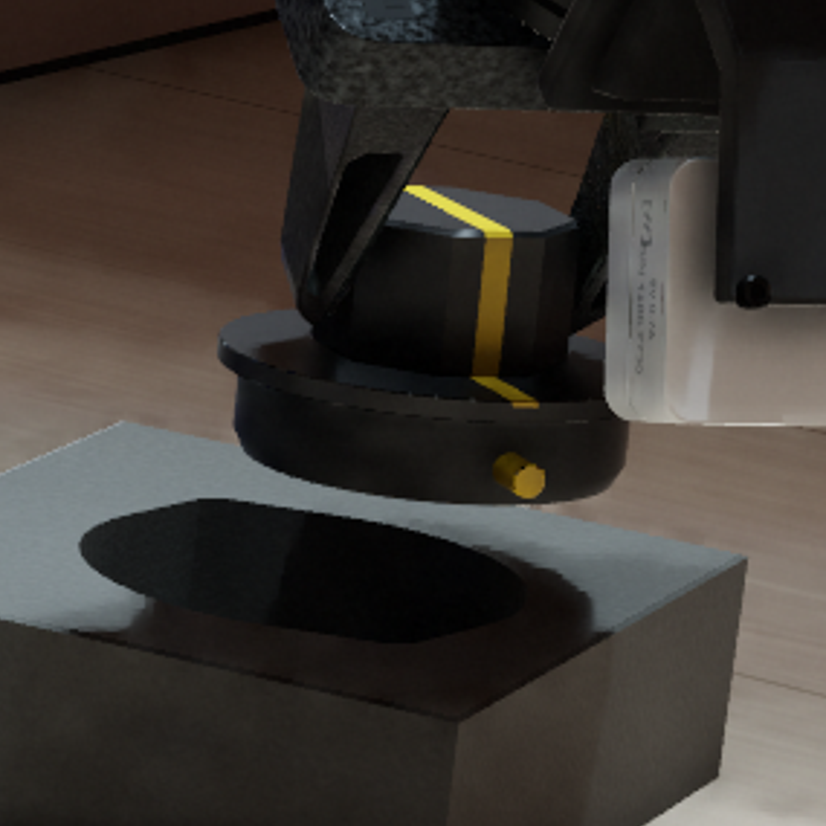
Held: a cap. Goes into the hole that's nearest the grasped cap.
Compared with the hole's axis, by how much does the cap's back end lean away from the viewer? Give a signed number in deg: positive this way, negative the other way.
2

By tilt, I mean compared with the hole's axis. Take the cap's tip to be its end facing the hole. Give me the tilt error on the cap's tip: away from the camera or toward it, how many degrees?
Toward the camera, 2°
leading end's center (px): (427, 463)
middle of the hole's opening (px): (304, 568)
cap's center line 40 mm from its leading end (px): (449, 241)
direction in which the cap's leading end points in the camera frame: [-0.09, 0.96, 0.25]
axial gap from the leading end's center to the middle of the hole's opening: 21.8 mm
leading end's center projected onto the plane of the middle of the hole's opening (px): (413, 581)
